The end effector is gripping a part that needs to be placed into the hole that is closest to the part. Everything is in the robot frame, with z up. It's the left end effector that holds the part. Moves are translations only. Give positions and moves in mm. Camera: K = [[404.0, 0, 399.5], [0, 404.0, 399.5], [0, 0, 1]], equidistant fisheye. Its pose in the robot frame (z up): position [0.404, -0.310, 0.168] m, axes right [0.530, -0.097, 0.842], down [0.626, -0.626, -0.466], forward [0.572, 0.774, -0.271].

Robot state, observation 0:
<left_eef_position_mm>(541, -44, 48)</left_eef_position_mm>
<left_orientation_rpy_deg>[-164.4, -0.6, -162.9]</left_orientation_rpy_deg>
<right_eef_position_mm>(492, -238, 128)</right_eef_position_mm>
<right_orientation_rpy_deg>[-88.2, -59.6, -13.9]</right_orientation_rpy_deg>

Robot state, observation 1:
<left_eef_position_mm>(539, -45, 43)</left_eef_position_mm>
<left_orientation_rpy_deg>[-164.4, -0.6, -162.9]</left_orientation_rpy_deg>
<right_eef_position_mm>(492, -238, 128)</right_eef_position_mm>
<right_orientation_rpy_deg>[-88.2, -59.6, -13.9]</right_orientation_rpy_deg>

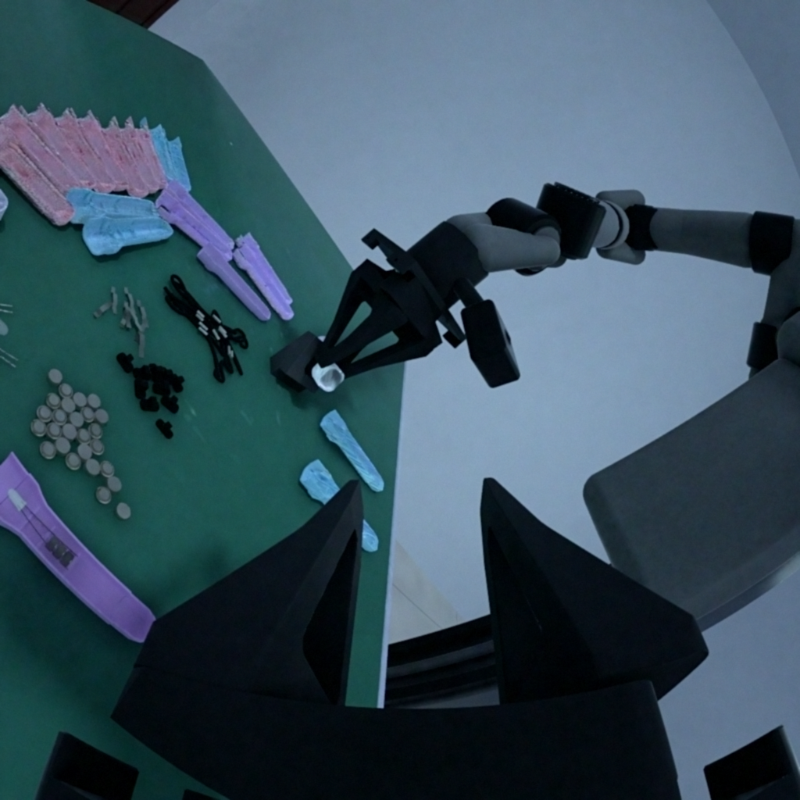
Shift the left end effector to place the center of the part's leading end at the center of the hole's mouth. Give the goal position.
(540, -36, 35)

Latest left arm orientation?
[-164.4, -0.6, -162.9]
